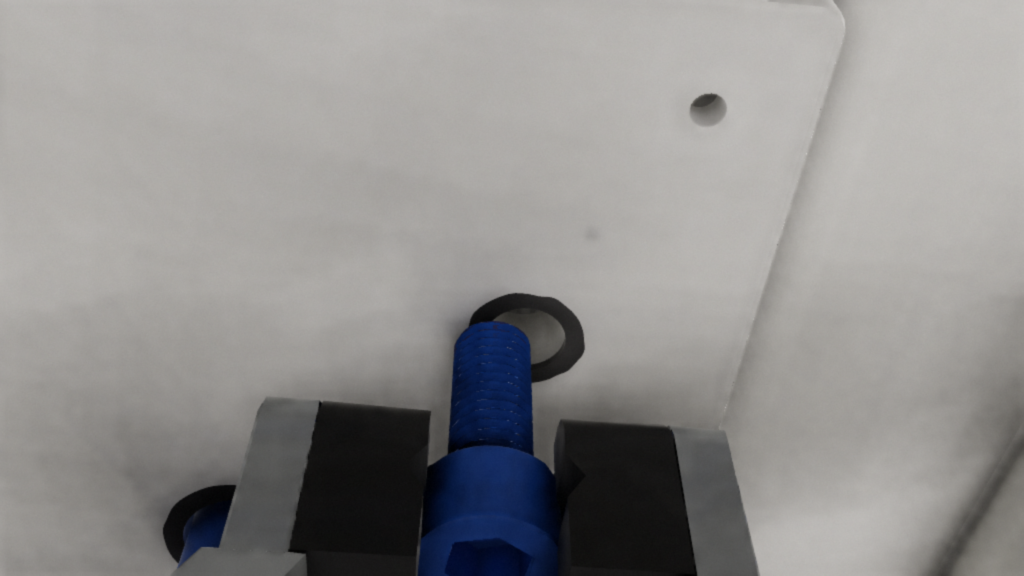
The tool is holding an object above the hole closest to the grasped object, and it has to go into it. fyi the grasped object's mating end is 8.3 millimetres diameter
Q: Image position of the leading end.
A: (492, 347)
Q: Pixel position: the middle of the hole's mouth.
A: (524, 340)
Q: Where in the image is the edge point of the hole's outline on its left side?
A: (484, 340)
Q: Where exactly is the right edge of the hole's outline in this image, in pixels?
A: (565, 340)
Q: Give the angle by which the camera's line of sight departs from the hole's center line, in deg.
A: 40°
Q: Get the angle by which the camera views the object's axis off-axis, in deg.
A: 40°
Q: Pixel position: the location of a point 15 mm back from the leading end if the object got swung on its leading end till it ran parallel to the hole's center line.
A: (490, 449)
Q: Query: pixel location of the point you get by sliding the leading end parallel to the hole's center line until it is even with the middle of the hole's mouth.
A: (492, 341)
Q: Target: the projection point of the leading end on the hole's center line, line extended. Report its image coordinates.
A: (525, 346)
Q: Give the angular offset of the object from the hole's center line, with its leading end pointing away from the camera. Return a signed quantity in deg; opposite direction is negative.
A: 0
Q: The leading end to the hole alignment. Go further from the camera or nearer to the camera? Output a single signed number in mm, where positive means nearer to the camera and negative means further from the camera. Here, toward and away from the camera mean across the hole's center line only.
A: 0.1
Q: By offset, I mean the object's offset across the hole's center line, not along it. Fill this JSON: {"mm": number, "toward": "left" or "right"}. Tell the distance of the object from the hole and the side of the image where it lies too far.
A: {"mm": 3.5, "toward": "left"}
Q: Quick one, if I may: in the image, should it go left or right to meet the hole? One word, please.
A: right
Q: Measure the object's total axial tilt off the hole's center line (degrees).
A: 0°
